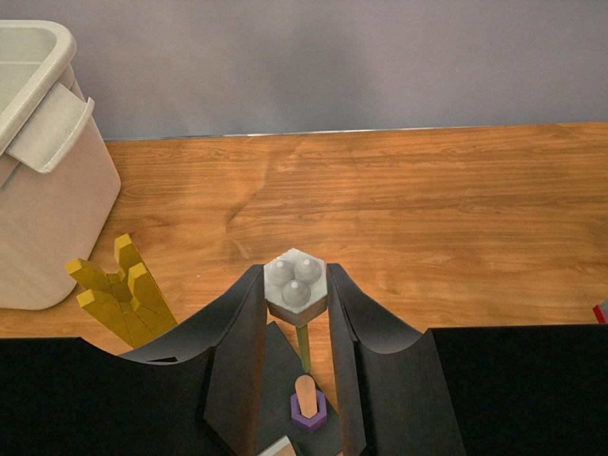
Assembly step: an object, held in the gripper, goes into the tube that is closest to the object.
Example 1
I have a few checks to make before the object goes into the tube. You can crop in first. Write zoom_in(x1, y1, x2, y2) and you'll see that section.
zoom_in(250, 330, 350, 430)
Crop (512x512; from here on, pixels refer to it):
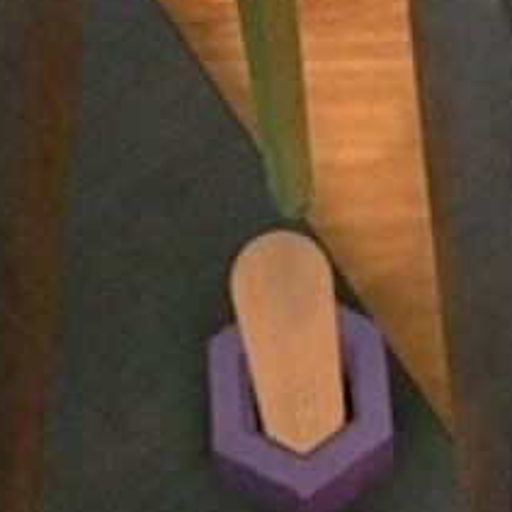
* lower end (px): [293, 201]
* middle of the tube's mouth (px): [281, 282]
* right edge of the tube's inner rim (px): [323, 275]
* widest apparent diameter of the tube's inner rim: 87 px
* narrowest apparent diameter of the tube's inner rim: 83 px
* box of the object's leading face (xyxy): [275, 182, 311, 220]
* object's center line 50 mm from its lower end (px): [279, 100]
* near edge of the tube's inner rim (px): [287, 325]
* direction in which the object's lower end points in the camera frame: [0.03, 0.49, 0.87]
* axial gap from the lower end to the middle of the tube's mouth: 24 mm
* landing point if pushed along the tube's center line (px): [301, 261]
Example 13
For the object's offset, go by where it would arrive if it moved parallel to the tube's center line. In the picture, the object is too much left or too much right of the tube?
Too much right
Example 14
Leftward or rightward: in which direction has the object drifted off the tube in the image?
Rightward
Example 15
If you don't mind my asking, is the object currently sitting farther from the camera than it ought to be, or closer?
farther
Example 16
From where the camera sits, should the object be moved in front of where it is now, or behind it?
in front
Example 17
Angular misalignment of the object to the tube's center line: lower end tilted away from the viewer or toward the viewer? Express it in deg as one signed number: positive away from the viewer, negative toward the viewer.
7
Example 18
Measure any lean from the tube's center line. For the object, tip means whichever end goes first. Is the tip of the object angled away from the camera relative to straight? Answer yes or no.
yes
